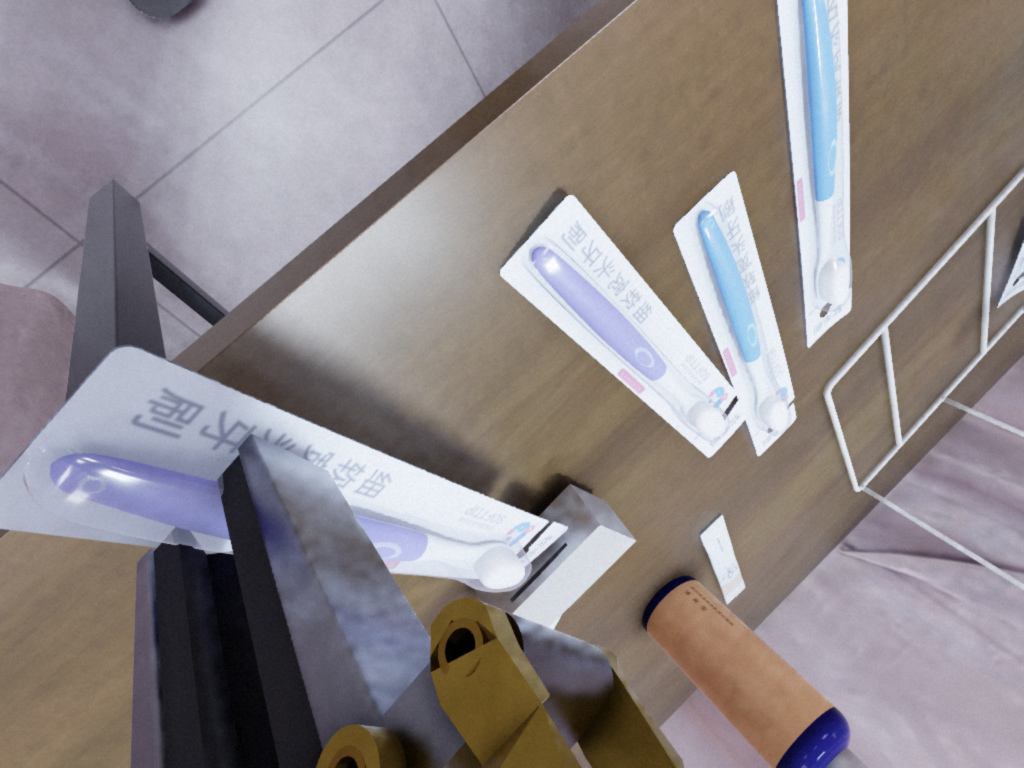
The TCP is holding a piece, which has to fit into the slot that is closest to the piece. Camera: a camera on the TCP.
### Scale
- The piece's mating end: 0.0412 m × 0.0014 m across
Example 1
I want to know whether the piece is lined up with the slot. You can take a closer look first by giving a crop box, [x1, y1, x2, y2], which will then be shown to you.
[270, 350, 640, 720]
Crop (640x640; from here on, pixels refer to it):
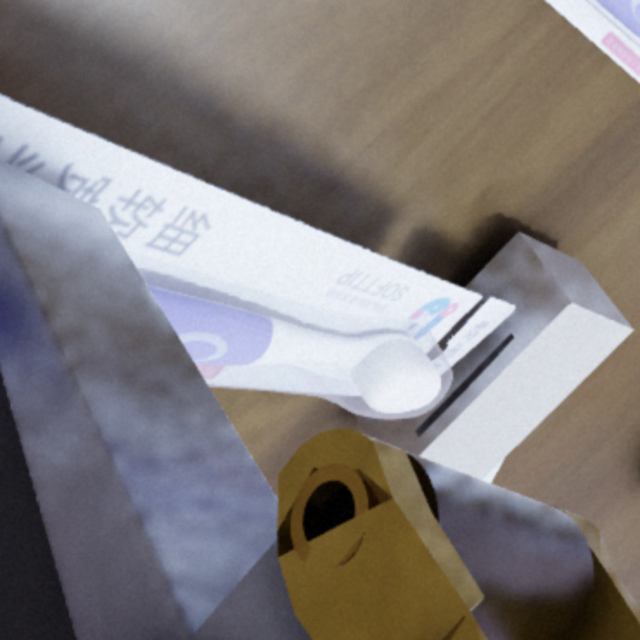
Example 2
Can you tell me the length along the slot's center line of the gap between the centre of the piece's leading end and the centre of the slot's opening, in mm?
3.4 mm
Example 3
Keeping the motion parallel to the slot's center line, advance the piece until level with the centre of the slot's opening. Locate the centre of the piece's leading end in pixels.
[472, 354]
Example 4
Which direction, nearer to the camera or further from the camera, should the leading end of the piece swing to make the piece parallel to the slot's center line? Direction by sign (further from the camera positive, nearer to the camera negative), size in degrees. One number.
-14.8
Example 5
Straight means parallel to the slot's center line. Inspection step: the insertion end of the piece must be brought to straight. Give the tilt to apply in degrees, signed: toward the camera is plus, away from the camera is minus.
14.8°
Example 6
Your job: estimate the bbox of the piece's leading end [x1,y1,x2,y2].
[413, 308, 517, 396]
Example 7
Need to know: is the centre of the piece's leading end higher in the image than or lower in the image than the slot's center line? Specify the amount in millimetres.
higher, 8.9 mm
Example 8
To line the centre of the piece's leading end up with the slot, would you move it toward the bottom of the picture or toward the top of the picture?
down
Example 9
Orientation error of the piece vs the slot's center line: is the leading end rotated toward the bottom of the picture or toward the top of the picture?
up
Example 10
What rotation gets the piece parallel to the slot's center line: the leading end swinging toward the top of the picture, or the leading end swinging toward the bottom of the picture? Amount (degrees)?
down, 1.8 degrees
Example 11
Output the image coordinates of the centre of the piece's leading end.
[465, 352]
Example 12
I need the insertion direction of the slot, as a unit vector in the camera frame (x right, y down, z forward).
[0.62, 0.39, 0.68]
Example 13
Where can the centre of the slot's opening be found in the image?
[464, 385]
